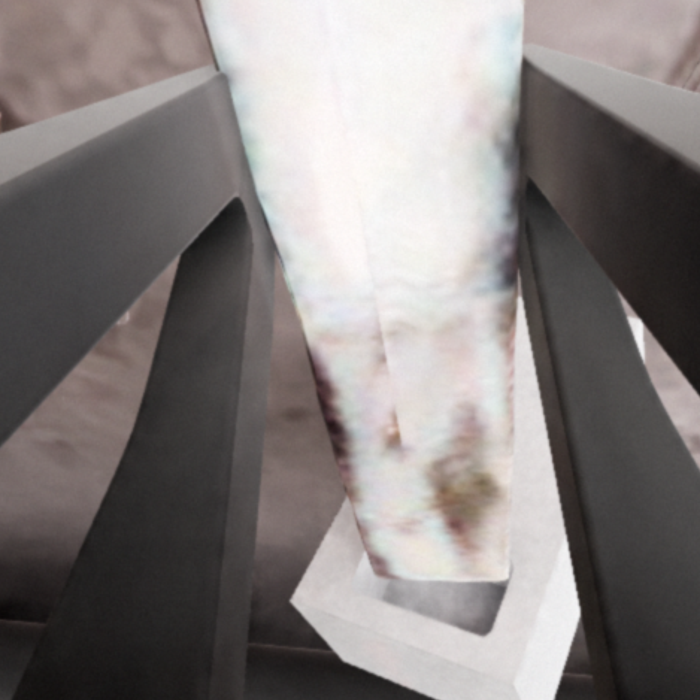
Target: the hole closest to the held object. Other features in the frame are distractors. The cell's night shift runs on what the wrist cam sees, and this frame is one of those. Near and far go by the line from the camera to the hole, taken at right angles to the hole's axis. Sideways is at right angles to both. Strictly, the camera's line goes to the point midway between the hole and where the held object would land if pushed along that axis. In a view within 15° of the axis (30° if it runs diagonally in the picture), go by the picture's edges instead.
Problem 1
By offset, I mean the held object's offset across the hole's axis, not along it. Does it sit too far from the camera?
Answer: No.

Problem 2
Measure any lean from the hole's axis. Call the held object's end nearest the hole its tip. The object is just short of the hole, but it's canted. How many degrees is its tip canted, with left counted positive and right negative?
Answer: +8°

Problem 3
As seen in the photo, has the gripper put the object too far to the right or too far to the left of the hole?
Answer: It has put it too far to the right.

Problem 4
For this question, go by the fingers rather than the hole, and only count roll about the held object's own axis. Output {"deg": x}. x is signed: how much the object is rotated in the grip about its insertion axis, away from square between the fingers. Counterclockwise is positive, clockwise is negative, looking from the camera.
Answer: {"deg": -9}

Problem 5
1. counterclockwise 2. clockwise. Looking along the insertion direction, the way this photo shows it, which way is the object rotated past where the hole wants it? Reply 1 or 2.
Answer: 1
